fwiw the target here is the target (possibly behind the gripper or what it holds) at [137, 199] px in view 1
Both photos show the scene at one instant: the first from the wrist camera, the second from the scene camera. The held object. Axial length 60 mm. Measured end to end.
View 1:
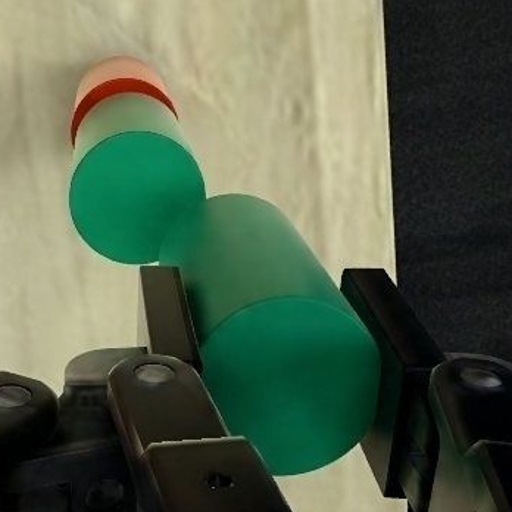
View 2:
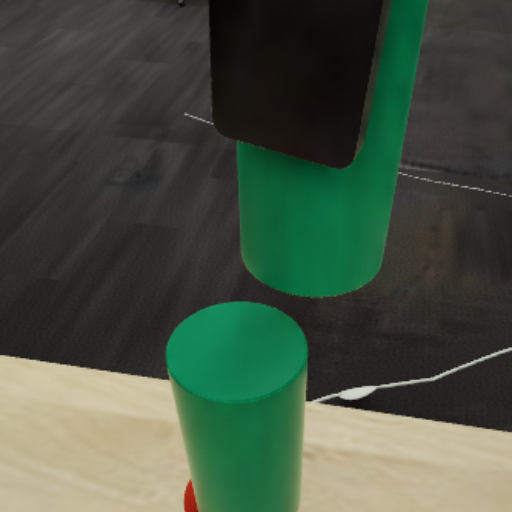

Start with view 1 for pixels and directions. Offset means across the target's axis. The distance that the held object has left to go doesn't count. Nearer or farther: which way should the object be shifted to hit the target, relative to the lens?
Nearer

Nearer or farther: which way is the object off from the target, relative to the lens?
Farther

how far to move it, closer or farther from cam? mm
closer, 14.9 mm

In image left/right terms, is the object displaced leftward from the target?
No
